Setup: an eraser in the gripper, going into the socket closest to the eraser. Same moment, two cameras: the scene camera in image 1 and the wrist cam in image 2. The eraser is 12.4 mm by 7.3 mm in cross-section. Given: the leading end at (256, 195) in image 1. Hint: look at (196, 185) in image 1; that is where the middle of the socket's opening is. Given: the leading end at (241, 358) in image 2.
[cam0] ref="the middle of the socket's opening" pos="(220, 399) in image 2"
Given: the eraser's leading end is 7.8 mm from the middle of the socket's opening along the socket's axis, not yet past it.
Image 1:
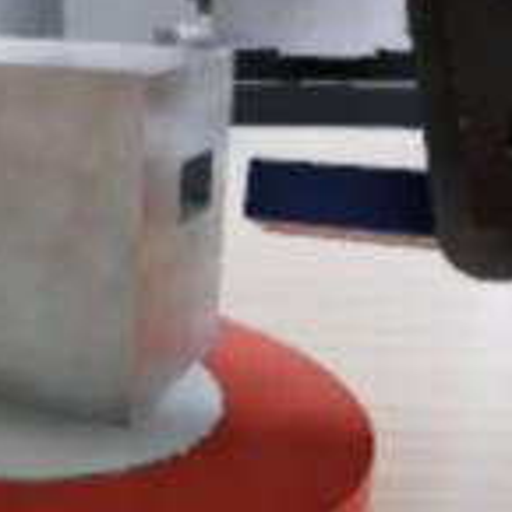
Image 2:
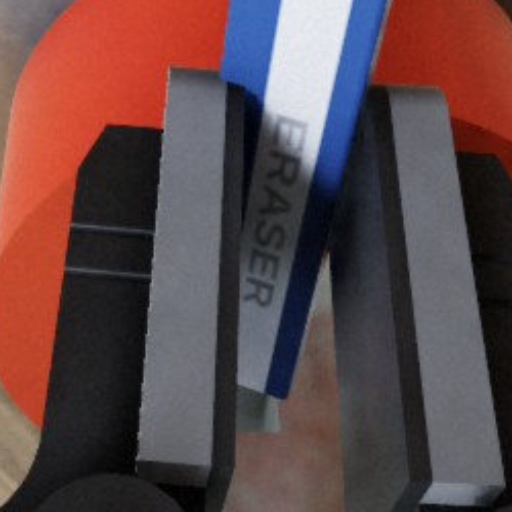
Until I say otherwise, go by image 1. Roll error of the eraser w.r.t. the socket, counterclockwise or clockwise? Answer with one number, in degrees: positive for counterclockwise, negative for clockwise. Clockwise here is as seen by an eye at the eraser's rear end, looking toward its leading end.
-21

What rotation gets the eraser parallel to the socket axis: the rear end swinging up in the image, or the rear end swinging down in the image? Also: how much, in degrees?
Down, 2°

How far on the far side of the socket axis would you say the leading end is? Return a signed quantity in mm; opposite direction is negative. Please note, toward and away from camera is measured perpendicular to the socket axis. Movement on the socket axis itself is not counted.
-1.5

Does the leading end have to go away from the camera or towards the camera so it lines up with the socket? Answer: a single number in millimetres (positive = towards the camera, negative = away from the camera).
-1.5

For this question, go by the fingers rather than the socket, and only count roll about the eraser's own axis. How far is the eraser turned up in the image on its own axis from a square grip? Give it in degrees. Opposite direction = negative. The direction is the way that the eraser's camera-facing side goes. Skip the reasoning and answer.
18

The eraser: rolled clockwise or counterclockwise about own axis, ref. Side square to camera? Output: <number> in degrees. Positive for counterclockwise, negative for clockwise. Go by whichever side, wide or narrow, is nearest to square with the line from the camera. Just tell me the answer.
-9
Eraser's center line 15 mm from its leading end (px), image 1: (391, 207)
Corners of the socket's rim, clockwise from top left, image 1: (181, 162), (213, 146), (210, 207), (177, 227)
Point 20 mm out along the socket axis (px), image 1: (366, 207)
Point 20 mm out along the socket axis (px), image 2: (241, 286)
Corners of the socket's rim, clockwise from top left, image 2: (163, 367), (274, 372), (280, 432), (163, 428)
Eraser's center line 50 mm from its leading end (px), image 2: (310, 7)
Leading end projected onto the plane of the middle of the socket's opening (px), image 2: (233, 400)
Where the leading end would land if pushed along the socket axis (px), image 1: (192, 187)
